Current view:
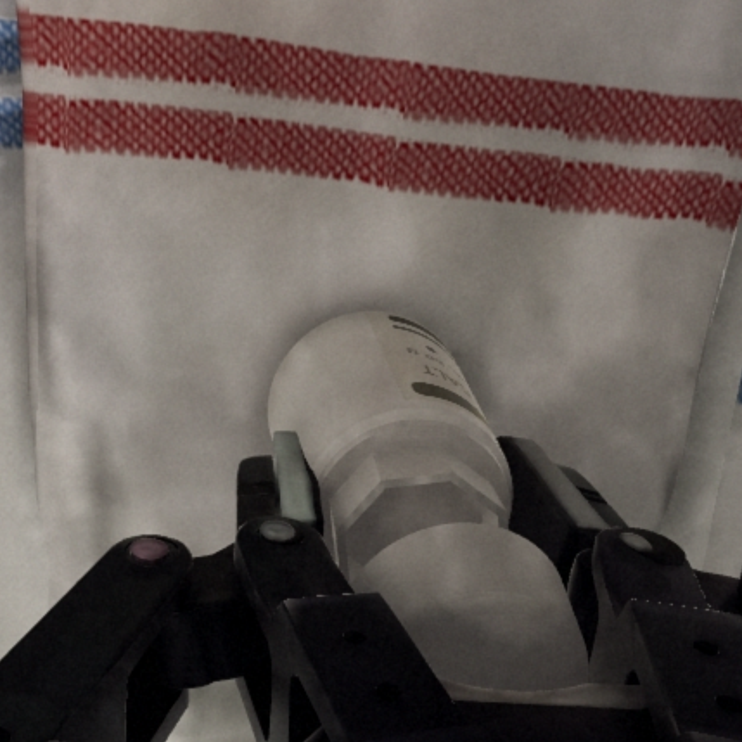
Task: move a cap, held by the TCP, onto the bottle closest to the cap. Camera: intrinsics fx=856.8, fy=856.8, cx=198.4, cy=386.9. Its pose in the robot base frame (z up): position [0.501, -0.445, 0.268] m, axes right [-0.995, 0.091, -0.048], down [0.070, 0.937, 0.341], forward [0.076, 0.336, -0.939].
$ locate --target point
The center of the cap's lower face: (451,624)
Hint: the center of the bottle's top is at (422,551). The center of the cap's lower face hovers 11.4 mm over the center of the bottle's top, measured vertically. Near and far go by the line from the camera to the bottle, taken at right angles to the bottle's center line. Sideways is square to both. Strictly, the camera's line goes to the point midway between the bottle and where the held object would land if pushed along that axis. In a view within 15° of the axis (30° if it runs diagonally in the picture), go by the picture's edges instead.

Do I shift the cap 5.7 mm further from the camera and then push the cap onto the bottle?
No. That move goes the wrong way. Move the cap 5.7 mm nearer to the camera. Then guide it straight on.
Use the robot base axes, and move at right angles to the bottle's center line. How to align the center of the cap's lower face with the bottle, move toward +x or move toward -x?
+x
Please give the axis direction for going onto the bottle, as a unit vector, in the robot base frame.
[0.00, 0.00, -1.00]
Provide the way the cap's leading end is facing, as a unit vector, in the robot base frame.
[0.01, -0.02, -1.00]
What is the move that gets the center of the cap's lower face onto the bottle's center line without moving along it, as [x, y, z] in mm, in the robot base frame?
[1.8, -5.4, 0.0]
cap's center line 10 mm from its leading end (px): (468,670)
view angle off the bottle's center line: 33 degrees
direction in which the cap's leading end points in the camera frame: [0.04, -0.36, 0.93]
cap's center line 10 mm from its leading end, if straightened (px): (468,669)
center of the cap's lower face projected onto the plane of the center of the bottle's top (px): (434,581)
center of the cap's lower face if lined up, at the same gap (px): (438,593)
